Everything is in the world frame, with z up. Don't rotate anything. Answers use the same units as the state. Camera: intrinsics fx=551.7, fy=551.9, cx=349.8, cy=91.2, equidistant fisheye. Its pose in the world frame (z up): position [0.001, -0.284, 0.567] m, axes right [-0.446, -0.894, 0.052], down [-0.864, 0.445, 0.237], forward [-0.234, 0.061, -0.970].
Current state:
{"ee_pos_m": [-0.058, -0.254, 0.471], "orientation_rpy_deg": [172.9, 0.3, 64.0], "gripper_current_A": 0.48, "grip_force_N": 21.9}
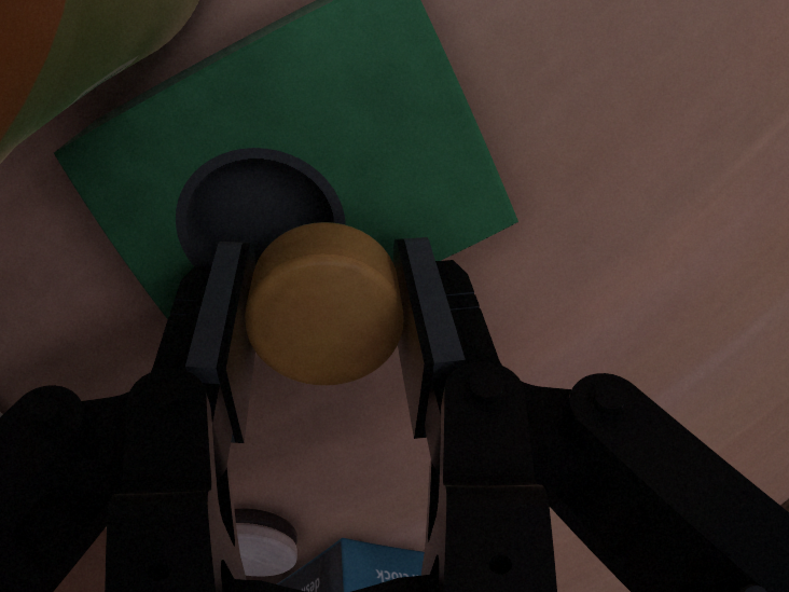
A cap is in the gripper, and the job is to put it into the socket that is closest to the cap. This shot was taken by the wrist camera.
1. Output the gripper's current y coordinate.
-0.254
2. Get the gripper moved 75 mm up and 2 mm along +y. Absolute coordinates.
[-0.058, -0.252, 0.546]
